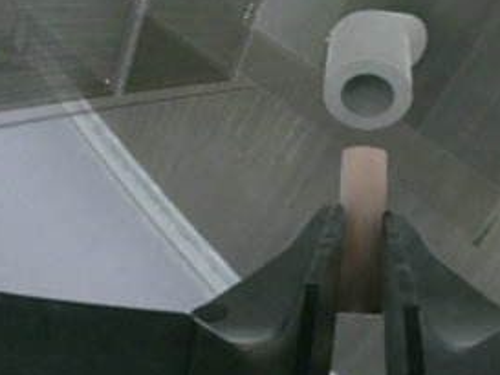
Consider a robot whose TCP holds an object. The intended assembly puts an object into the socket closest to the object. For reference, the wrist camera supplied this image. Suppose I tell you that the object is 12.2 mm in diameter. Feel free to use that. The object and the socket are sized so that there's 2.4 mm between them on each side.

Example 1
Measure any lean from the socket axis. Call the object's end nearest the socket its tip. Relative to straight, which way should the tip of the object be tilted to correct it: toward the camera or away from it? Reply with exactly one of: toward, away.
away
